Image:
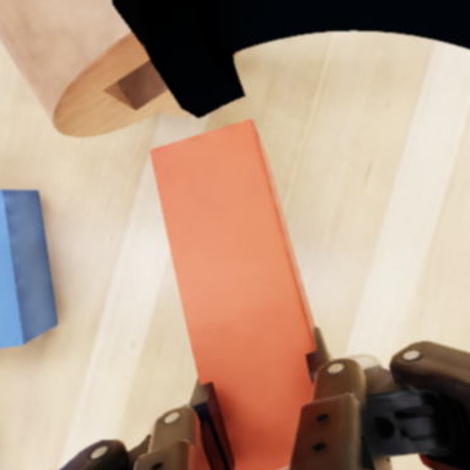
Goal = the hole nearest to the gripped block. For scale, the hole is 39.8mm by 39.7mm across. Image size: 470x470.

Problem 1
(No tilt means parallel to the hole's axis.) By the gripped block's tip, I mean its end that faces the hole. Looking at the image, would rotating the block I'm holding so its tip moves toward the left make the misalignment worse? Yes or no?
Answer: No
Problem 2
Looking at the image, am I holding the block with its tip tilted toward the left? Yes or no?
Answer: No
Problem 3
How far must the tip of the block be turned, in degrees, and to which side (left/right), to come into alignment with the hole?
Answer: 17 degrees, left
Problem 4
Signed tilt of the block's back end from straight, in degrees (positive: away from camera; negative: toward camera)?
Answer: -14°
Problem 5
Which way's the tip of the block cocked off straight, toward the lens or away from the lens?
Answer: Away
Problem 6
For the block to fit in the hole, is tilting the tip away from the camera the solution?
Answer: No
